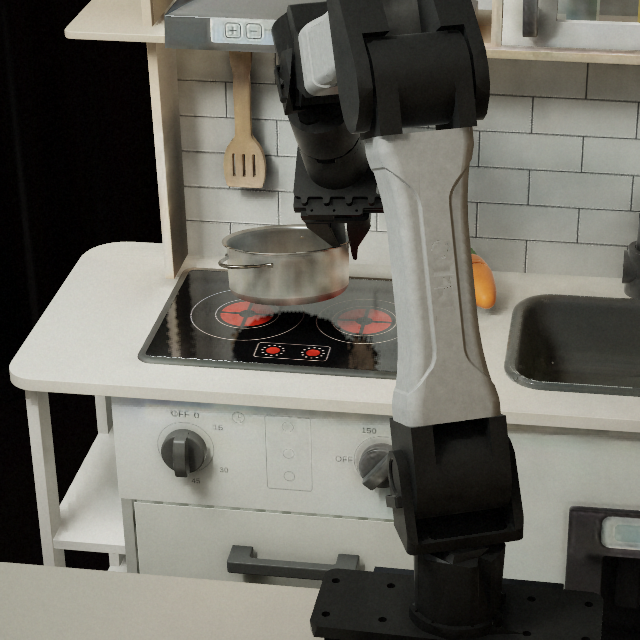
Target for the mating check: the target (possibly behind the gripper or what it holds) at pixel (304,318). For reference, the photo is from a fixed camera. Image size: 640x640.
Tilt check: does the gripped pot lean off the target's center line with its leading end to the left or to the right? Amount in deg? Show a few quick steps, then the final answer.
Leading end at (289, 293)
50 mm back along its center line: (287, 241)
If it were straight, that would be at (288, 244)
The difference has a component of 0.6 px to the left
At about 1.08 px/mm, that's 0.6 / 1.08 = 0.6 mm
Its back end leans asin(0.6 / 50) = 1° that way, so its leading end points to the right
So: right, 1 deg
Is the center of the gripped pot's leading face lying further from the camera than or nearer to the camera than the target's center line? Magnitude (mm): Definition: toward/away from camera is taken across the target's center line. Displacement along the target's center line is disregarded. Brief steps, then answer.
Leading end at (289, 293), target at (304, 318)
Gap along the axis ≈ 27.5 mm
Pushed straight on, it lands at (290, 319)
Its miss has a component of 0.3 px nearer to the camera
Scale that way ≈ 0.49 px/mm
Offset = 0.3 / 0.49 = 0.6 mm
So: nearer, 0.6 mm
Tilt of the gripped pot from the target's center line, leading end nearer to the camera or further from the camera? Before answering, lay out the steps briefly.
Leading end at (289, 293)
50 mm back along its center line: (287, 241)
If it were straight, that would be at (288, 244)
The difference has a component of 4.7 px further from the camera
At about 0.46 px/mm, that's 4.7 / 0.46 = 10.2 mm
Its back end leans asin(10.2 / 50) = 12° that way, so its leading end points nearer to the camera
So: nearer
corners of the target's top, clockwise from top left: (189, 269), (454, 284), (433, 374), (143, 355)
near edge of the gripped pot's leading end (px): (289, 306)
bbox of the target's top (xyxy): [143, 269, 454, 374]
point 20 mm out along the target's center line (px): (304, 299)
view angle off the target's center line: 63 deg
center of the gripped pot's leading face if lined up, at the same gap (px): (304, 292)
